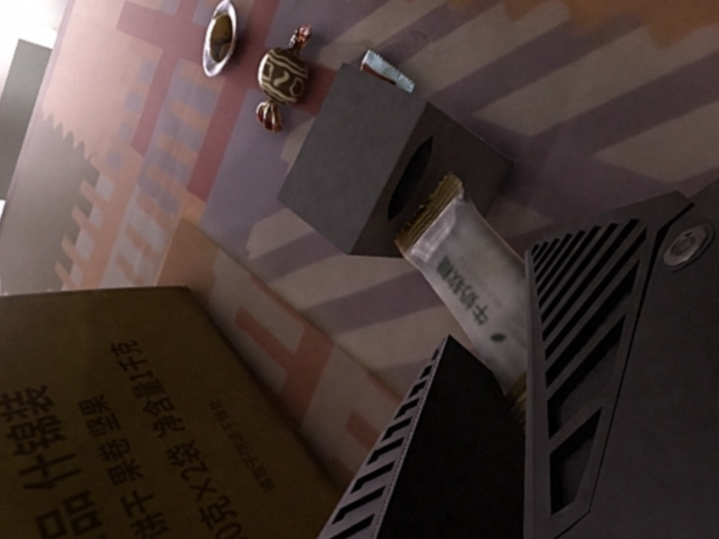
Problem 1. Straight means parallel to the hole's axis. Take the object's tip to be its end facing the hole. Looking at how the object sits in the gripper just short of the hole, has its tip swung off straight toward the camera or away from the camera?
Its tip has swung 5° away from the camera.

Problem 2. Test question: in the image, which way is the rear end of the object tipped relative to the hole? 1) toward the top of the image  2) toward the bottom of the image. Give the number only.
2

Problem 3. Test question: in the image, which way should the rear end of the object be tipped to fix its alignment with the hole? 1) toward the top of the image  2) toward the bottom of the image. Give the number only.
1

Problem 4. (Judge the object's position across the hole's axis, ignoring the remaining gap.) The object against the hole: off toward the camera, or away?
away

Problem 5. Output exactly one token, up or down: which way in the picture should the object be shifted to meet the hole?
up

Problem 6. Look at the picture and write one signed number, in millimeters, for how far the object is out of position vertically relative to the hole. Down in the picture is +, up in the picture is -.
+4.8 mm
